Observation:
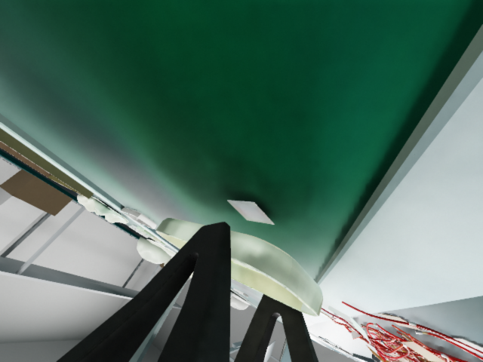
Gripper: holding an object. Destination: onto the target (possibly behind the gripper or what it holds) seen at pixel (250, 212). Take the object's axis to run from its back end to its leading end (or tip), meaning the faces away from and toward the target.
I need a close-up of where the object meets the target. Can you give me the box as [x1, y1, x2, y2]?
[130, 90, 400, 360]
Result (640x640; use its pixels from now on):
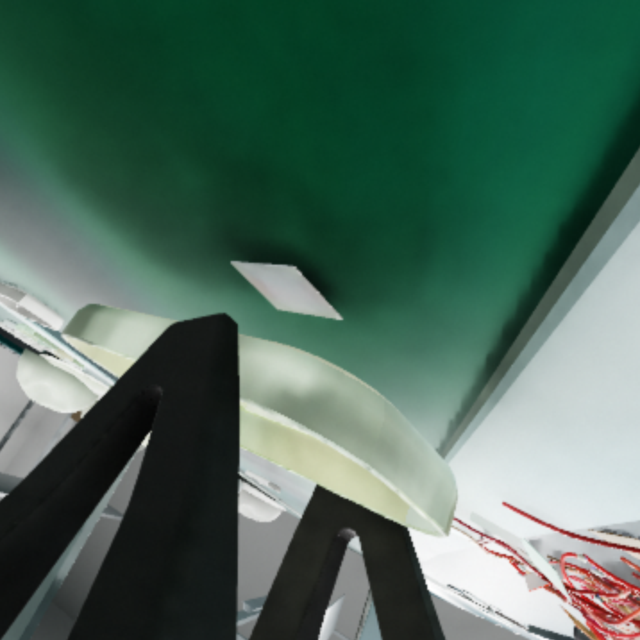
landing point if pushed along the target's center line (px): [279, 292]
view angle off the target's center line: 68°
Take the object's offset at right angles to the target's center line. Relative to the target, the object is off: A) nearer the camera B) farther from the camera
B
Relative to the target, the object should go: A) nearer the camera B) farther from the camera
A
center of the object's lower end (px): [238, 374]
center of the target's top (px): [285, 290]
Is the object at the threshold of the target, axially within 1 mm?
no
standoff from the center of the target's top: 23.3 mm
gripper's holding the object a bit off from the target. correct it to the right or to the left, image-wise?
to the right
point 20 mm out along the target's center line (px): [249, 361]
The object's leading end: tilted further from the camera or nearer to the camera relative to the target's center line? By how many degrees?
further, 1°
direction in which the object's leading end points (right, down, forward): [0.45, -0.75, 0.48]
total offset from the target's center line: 2.9 mm
